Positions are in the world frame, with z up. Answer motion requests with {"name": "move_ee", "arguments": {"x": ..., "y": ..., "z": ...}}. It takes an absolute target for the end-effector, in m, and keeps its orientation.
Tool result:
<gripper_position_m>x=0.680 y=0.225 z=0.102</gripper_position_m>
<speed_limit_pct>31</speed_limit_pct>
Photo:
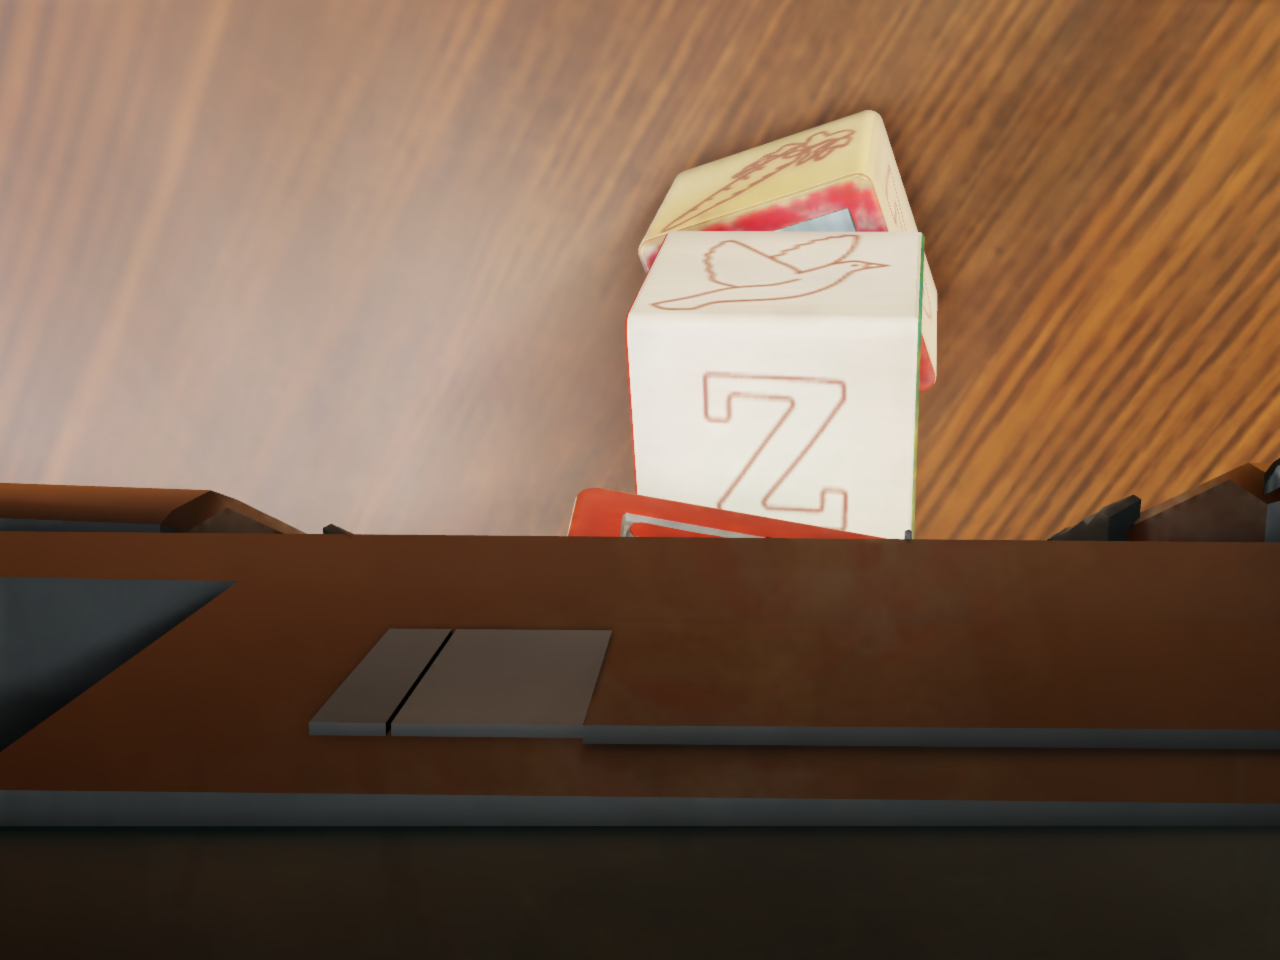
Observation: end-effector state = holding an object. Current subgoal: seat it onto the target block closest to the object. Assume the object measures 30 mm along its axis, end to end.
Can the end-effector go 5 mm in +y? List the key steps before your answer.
Now at x=0.680 y=0.225 z=0.102
Move by x=0.000 y=0.005 z=0.000
x: 0.680 + 0.000 = 0.680
y: 0.225 + 0.005 = 0.230
z: 0.102 + 0.000 = 0.102
Answer: {"name": "move_ee", "arguments": {"x": 0.680, "y": 0.230, "z": 0.102}}
